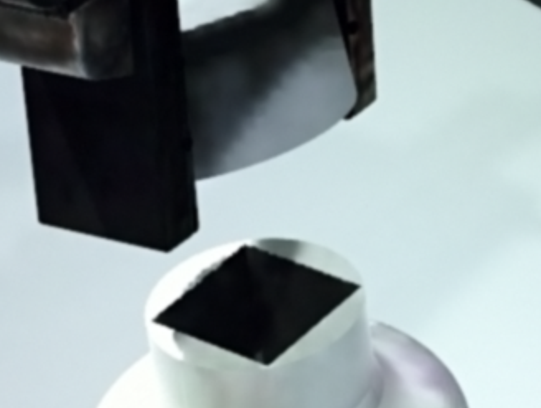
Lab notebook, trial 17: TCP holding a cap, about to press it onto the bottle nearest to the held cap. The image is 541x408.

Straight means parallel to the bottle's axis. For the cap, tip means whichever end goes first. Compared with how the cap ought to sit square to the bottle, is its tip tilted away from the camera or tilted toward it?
Toward it
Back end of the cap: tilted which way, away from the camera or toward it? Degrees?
Away from the camera, 15°
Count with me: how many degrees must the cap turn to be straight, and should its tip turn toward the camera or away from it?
15 degrees, away from the camera.
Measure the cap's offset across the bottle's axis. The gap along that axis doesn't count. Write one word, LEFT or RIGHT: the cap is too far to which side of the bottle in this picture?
LEFT
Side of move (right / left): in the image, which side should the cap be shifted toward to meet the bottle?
Right
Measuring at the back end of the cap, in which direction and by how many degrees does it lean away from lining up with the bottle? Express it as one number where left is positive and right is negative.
+7°
